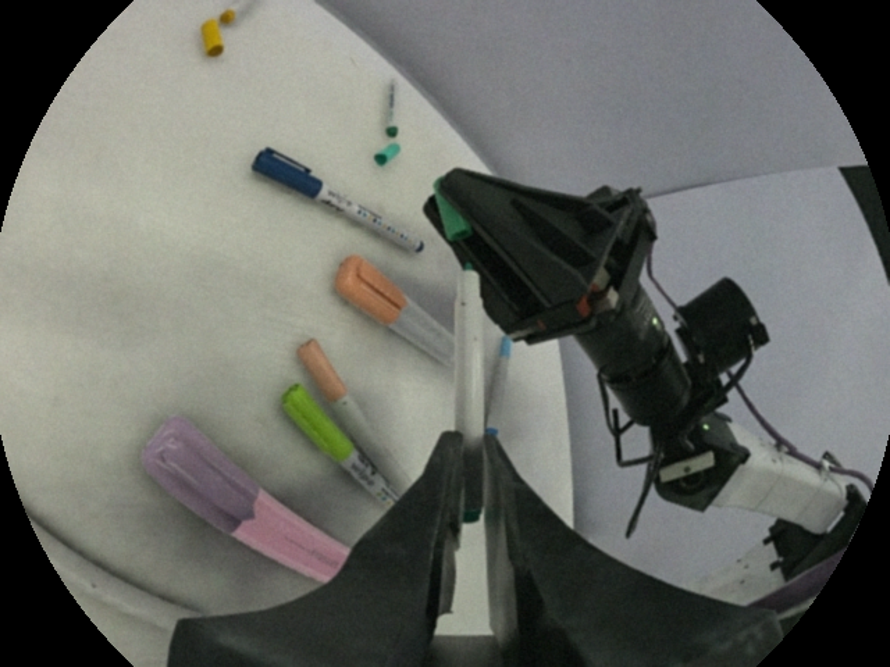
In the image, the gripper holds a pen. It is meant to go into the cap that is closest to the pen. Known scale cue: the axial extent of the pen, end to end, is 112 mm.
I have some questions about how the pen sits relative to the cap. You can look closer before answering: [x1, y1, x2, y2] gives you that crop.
[390, 210, 540, 360]
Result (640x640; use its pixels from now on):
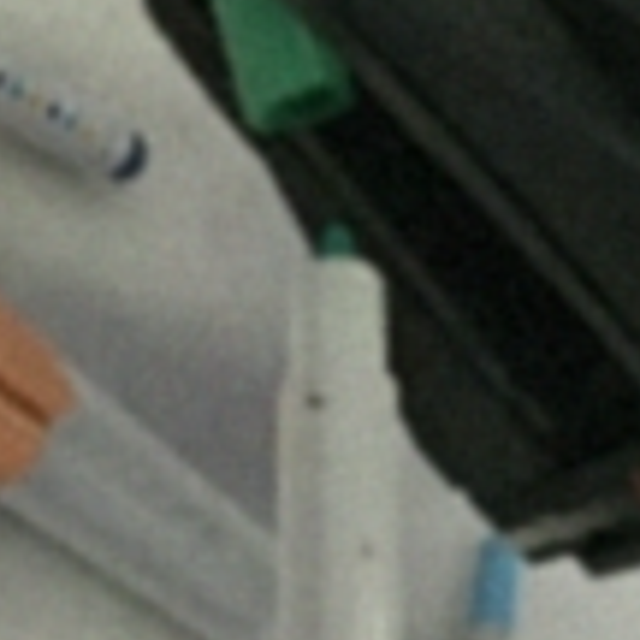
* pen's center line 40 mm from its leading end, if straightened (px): (433, 586)
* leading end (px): (336, 225)
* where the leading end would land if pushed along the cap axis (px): (304, 113)
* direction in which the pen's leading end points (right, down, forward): [0.01, -0.96, 0.28]
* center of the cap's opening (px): (302, 108)

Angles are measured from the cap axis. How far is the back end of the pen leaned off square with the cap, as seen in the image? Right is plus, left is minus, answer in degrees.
-13°

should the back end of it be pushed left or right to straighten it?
right

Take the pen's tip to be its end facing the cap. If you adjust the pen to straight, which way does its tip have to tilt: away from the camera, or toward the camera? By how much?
Toward the camera, 14 degrees

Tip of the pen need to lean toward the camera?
Yes

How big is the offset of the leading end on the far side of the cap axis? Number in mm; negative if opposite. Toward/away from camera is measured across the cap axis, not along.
+1.6

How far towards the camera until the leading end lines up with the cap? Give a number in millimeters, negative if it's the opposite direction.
+1.6
